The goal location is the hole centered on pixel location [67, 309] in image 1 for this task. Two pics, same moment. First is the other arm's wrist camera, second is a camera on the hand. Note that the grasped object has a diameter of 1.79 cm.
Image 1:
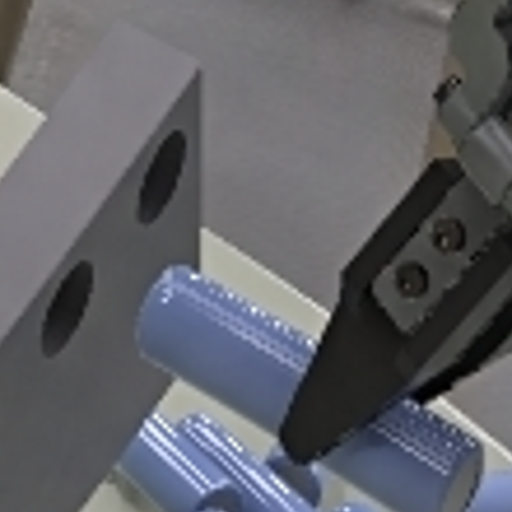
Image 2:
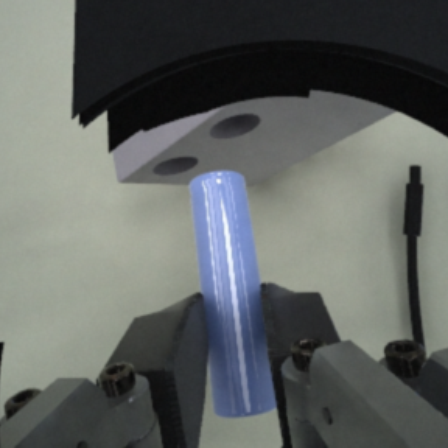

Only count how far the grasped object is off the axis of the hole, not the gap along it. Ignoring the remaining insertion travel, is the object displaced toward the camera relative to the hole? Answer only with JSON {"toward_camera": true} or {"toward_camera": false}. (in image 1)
{"toward_camera": true}

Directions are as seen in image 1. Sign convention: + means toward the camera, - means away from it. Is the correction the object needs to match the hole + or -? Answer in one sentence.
The correction is -.

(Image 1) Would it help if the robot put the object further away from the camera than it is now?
Yes

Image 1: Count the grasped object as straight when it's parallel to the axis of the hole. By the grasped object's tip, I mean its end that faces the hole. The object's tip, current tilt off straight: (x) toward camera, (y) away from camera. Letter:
y

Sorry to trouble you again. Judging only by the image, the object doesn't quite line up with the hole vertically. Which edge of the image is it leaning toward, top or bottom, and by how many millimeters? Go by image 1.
Top, 8.5 mm

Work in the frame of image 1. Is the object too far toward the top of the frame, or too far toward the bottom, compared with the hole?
Too far toward the top
